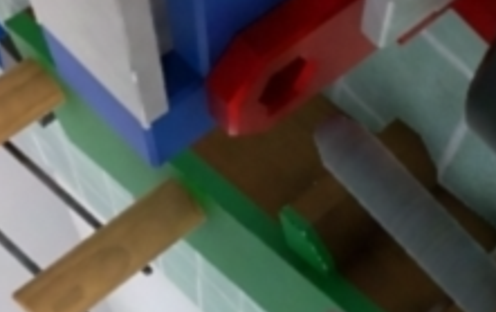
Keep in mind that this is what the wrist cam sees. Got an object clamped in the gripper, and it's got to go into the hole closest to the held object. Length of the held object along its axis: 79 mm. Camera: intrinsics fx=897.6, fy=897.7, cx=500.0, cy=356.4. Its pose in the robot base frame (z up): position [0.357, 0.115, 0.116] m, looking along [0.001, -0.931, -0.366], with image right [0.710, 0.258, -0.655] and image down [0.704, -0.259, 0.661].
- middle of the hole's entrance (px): (286, 85)
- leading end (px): (324, 124)
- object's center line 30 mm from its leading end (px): (468, 275)
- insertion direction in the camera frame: [-0.71, -0.71, 0.00]
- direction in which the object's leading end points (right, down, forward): [-0.69, -0.72, 0.02]
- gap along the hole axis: 5.5 mm
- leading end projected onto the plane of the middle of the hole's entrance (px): (297, 97)
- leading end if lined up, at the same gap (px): (314, 114)

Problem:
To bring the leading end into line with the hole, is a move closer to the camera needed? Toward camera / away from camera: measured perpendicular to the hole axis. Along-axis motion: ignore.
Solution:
yes

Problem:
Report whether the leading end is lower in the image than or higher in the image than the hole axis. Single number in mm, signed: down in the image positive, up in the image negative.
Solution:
0.0

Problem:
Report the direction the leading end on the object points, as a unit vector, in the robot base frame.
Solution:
[-1.00, -0.01, -0.03]

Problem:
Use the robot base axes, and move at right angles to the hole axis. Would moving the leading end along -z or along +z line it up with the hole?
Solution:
+z

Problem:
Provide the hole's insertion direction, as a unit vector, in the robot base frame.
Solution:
[-1.00, 0.00, 0.00]

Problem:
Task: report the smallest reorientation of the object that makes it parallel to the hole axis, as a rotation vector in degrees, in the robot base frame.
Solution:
[0, 2, -1]
